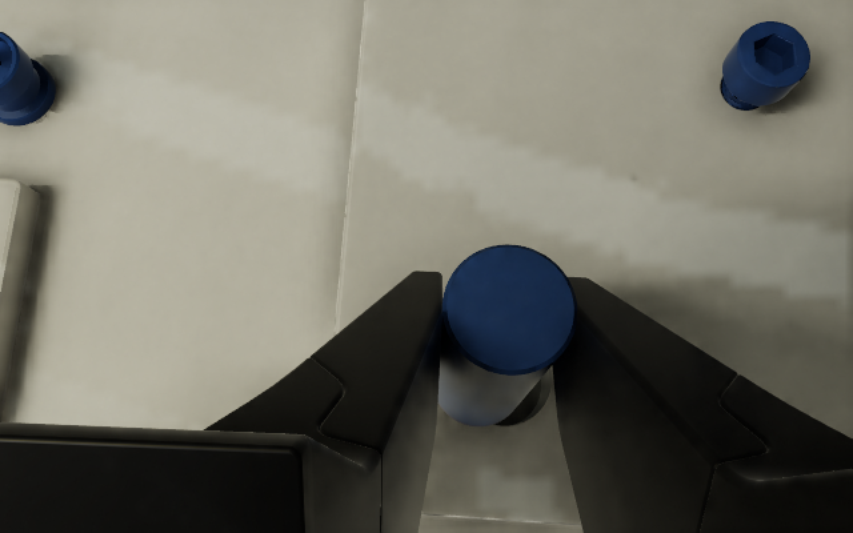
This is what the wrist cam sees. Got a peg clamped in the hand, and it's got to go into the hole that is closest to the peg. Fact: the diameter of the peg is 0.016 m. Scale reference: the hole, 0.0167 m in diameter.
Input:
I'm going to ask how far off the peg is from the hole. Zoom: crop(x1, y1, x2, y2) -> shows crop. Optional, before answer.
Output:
crop(360, 240, 630, 510)
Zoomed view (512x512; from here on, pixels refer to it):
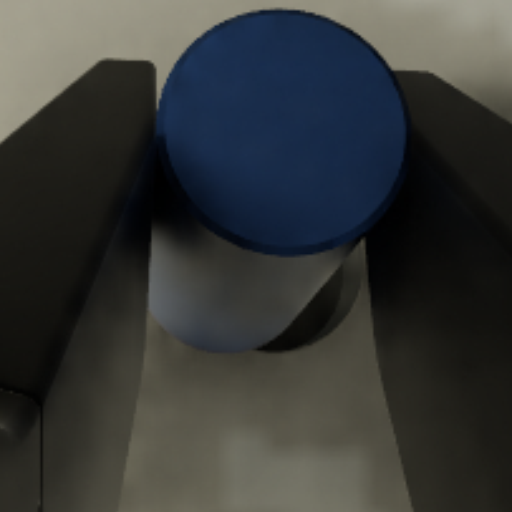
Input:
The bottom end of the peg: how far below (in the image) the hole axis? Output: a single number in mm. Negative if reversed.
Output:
0.8
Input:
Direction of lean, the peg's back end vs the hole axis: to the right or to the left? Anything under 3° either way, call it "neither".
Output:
neither
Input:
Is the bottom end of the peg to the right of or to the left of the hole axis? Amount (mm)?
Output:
Left, 4.8 mm
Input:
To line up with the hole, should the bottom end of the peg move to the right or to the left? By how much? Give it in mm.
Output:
Right, 4.8 mm
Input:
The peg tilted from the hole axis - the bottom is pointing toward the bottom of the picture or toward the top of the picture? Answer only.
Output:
Down
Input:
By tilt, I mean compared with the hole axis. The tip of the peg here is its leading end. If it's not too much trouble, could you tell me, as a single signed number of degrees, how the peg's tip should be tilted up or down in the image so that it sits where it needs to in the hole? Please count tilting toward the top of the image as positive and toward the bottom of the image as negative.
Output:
+5°
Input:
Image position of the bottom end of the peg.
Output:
(222, 267)
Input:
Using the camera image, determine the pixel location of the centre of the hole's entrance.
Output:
(273, 259)
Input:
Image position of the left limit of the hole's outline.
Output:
(182, 259)
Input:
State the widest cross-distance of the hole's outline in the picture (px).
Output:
182 px
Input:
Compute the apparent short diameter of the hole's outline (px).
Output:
176 px
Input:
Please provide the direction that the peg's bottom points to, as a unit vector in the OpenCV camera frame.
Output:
[-0.02, 0.31, 0.95]
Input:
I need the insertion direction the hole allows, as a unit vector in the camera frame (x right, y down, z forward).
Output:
[0.00, 0.23, 0.97]
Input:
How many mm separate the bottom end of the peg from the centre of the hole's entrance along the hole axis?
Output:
Hard to tell from nearly end-on: about 0 to 4 mm. A side view would settle it.
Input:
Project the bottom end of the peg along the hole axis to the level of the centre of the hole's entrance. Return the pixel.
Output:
(222, 268)
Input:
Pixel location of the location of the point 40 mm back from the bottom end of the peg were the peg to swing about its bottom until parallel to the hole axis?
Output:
(258, 212)
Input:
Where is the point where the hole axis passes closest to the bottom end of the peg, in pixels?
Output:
(274, 258)
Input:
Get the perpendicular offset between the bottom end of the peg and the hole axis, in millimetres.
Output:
4.9 mm
